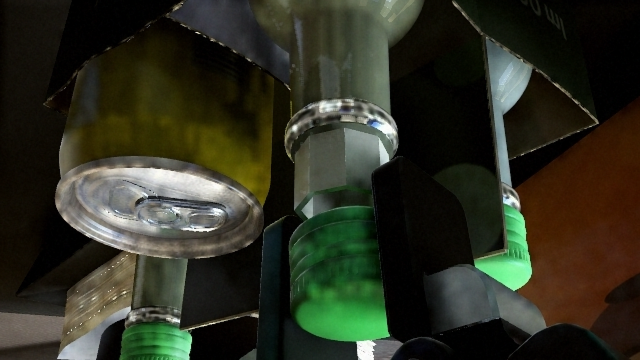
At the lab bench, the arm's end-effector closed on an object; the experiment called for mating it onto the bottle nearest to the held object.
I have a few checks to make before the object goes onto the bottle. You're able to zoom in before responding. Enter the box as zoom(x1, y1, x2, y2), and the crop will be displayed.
zoom(220, 100, 460, 340)
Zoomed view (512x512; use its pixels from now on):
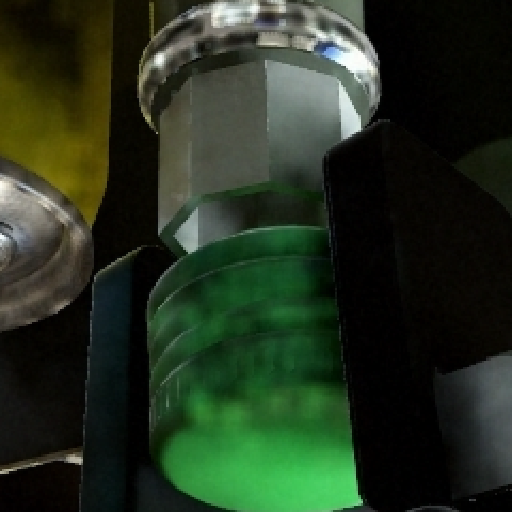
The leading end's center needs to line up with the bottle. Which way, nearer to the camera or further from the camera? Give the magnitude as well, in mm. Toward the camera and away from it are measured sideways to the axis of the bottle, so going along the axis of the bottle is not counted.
1.5 mm further
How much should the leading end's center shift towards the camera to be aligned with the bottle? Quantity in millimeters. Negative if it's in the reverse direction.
-1.5
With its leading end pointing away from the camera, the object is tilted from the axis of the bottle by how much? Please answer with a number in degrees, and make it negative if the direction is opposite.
+6
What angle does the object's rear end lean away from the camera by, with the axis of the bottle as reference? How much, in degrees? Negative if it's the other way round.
-6
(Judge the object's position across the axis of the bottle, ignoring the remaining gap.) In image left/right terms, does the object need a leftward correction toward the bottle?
Yes
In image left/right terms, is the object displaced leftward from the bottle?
No
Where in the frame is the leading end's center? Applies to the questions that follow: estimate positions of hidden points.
[283, 294]
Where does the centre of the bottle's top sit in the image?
[264, 236]
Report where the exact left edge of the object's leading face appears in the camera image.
[149, 301]
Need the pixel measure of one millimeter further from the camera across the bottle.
4.9
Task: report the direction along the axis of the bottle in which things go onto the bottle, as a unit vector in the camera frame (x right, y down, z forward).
[-0.01, -0.85, 0.52]
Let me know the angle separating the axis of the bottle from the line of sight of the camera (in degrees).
61
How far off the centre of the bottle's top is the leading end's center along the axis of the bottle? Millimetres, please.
7.2 mm
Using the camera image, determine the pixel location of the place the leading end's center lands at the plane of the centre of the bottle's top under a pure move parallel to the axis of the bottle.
[280, 228]
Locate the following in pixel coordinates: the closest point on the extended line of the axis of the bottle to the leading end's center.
[266, 302]
